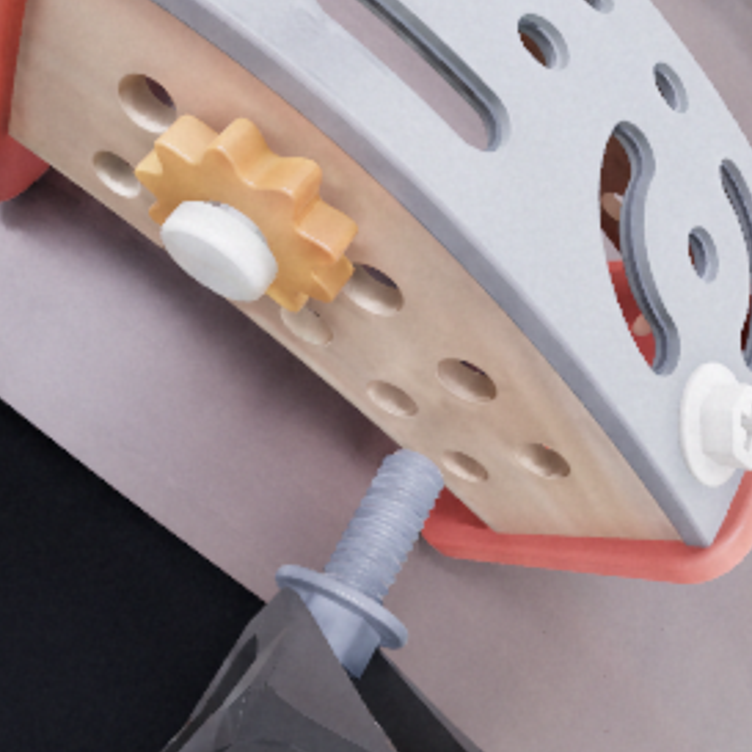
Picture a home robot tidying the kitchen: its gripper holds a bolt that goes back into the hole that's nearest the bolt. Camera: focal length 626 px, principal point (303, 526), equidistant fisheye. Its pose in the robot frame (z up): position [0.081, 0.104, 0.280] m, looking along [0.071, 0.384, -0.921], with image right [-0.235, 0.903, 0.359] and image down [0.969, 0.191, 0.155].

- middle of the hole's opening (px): (466, 381)
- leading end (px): (419, 467)
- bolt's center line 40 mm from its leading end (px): (342, 609)
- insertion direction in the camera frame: [0.50, -0.84, 0.23]
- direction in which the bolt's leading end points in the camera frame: [0.48, -0.82, 0.30]
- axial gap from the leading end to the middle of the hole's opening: 27.6 mm
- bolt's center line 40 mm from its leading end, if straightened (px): (339, 610)
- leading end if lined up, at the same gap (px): (420, 466)
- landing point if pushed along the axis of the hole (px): (464, 382)
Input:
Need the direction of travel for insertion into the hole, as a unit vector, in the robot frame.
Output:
[-0.91, 0.38, -0.16]
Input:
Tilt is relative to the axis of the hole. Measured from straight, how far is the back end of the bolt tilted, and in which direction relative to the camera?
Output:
4.0°, toward the camera
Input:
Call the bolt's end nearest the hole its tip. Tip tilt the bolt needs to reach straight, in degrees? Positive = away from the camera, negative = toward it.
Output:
-4.0°
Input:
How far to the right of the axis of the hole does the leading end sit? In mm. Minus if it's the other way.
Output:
-0.2
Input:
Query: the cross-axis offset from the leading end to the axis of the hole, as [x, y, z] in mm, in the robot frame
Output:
[-0.2, -0.1, 0.9]
